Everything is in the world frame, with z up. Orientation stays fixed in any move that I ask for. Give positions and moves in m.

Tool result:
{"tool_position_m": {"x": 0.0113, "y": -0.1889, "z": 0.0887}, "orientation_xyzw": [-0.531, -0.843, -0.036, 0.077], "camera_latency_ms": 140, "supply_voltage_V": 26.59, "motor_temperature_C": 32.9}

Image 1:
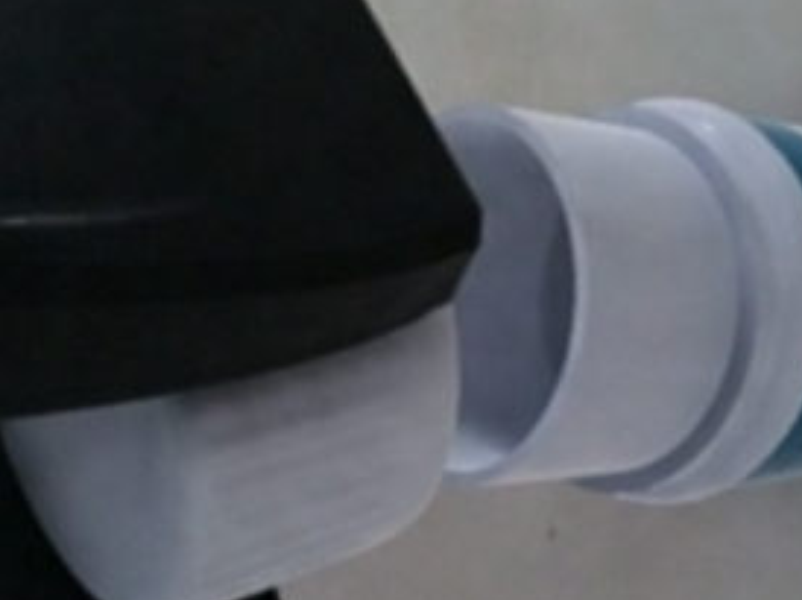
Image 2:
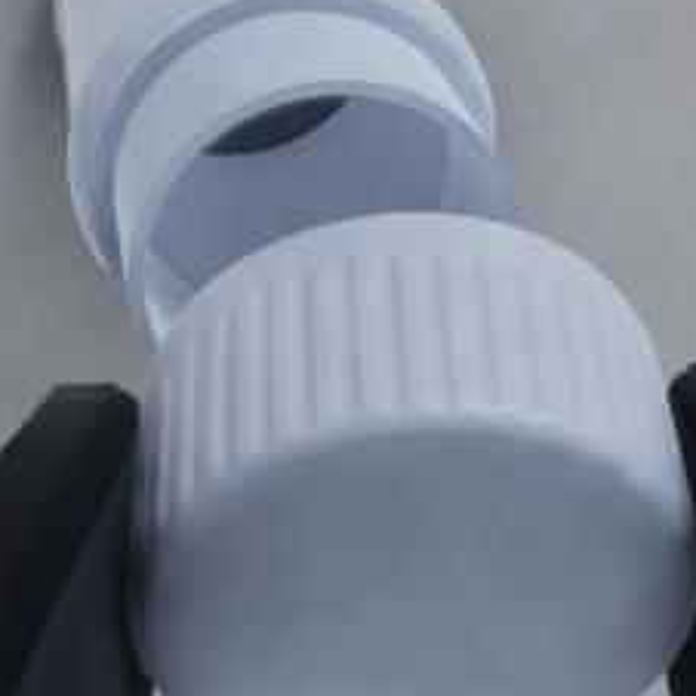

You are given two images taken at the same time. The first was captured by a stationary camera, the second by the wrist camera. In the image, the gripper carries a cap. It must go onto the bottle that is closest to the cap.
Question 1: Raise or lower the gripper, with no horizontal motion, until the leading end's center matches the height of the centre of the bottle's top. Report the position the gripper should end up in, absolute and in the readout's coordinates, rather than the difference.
{"x": 0.0113, "y": -0.1889, "z": 0.0719}

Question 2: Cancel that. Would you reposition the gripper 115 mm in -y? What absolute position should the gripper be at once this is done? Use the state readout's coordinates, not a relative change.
{"x": 0.0113, "y": -0.3039, "z": 0.0887}
